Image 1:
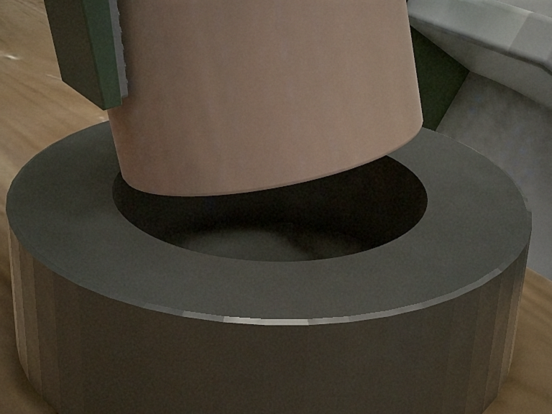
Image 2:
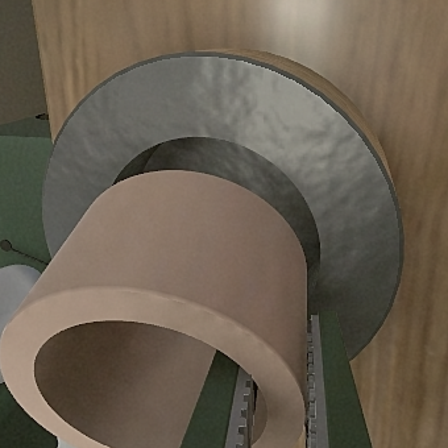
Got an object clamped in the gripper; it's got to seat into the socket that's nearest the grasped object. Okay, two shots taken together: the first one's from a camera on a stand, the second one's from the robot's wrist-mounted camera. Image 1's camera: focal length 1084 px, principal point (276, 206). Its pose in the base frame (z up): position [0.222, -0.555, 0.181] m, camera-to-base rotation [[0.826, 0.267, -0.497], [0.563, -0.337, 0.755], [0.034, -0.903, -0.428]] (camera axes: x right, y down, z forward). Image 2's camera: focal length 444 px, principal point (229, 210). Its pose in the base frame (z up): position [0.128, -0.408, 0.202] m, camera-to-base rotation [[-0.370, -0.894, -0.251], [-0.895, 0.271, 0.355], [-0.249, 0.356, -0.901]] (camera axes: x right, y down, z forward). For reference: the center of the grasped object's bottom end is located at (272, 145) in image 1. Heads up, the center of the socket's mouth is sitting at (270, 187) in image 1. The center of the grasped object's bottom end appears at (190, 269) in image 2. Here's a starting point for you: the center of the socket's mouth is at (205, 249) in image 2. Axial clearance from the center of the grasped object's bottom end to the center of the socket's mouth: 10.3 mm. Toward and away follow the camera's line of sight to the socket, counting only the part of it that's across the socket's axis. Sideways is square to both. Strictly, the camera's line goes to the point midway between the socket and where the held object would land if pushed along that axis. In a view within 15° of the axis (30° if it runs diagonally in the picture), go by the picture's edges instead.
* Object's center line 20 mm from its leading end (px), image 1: (258, 70)
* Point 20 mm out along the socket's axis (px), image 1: (272, 115)
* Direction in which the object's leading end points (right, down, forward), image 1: [0.18, 0.94, 0.30]
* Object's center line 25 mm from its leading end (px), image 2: (173, 325)
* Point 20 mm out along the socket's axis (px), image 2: (186, 276)
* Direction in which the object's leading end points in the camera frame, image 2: [0.14, -0.57, 0.81]
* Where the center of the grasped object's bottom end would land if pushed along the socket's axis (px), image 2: (199, 255)
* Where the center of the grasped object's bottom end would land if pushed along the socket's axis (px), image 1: (270, 181)
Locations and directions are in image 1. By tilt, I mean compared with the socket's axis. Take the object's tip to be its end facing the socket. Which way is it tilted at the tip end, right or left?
right
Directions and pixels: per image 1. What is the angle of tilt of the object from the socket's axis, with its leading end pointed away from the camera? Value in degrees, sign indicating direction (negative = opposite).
-8
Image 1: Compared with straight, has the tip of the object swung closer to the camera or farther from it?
closer
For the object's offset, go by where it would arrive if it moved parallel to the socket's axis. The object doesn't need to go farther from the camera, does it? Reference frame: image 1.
No, it doesn't.
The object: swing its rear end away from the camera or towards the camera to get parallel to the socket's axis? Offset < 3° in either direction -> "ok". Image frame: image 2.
Towards
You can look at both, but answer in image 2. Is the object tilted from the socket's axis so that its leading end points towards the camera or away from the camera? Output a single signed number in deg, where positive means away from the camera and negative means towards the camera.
-8
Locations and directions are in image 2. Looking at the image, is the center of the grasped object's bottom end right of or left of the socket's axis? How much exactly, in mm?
0 mm
